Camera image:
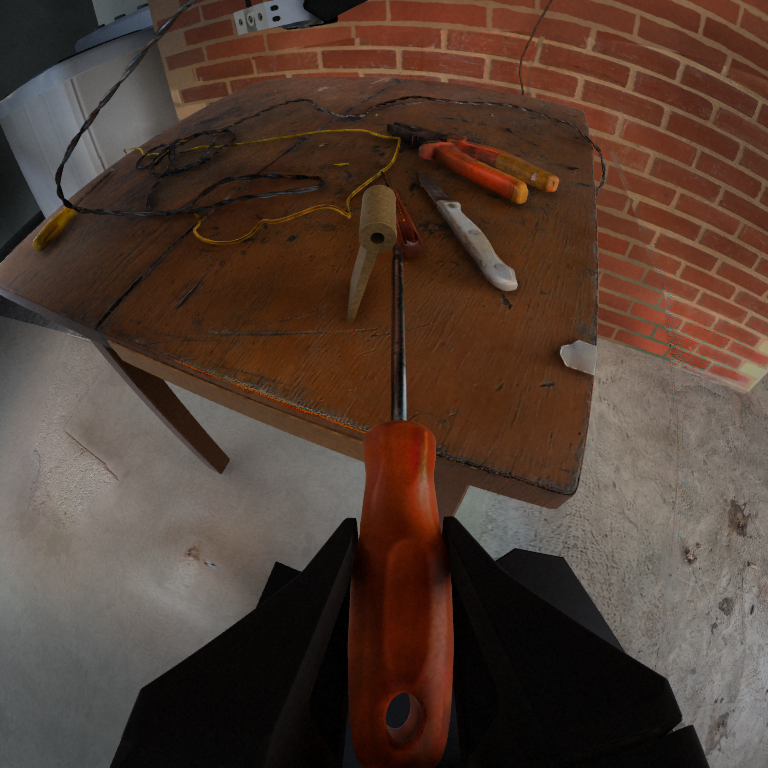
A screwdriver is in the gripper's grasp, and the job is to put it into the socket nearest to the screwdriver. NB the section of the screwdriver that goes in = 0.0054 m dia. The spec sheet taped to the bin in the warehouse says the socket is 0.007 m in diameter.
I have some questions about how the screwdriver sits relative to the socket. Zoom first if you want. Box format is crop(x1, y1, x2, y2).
crop(340, 190, 440, 290)
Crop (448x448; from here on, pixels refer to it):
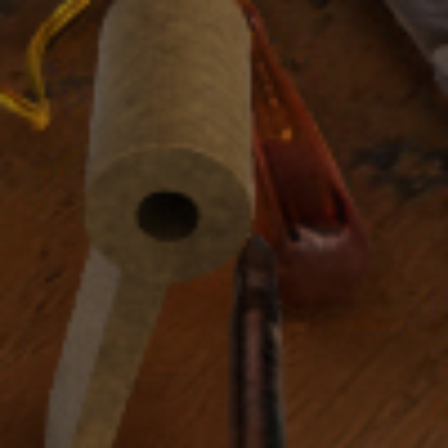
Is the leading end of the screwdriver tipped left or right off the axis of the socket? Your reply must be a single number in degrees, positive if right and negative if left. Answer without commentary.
0
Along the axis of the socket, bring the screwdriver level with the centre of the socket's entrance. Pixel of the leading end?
(253, 215)
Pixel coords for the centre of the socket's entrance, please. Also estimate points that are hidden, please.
(167, 216)
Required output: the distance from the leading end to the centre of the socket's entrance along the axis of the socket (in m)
0.004
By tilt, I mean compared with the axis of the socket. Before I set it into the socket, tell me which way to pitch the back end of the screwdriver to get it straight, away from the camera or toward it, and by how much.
Away from the camera by 4°
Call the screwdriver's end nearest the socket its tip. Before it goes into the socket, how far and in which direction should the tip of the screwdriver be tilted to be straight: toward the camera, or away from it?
4° toward the camera
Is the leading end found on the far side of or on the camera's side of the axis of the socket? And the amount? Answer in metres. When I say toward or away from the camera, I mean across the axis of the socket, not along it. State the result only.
0.000 m
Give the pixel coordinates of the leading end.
(253, 235)
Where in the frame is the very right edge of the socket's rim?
(199, 216)
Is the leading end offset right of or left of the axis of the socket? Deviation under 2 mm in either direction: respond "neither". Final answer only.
right
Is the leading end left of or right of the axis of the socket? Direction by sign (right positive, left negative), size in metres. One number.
+0.009
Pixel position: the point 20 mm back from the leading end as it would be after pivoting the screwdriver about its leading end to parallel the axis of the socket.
(255, 350)
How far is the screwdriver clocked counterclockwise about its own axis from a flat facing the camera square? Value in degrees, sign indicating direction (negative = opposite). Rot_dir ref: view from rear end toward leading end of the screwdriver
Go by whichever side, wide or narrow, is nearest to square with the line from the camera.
-23
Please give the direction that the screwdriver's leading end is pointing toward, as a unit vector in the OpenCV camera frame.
[0.01, -0.79, 0.61]
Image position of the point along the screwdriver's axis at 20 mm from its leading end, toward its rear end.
(256, 339)
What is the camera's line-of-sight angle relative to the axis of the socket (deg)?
35
